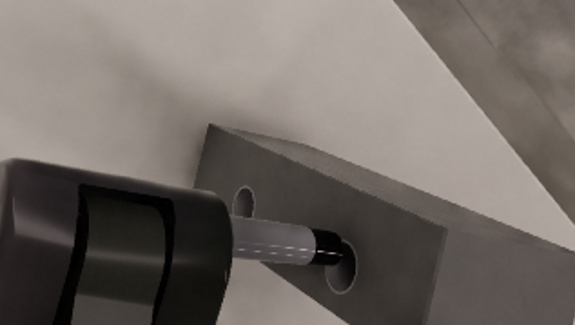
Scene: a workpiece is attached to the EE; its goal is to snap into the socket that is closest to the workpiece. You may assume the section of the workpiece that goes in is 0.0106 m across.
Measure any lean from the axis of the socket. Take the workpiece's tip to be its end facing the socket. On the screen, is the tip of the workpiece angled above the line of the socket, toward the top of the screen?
Yes

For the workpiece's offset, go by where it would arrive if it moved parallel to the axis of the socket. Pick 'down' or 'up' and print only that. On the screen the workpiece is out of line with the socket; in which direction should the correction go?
down

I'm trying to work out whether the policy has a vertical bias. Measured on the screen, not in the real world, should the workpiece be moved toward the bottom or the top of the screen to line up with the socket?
Bottom

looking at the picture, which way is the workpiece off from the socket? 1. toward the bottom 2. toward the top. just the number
2

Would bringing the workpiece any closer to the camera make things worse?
No

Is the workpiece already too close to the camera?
No

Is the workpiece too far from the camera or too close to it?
Too far from the camera, by 2 mm.

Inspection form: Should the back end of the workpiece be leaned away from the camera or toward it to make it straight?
The back end should be leaned 3° away from the camera.

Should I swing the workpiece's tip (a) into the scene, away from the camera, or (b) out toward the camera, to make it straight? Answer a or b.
b

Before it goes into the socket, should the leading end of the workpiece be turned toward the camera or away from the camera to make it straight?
toward
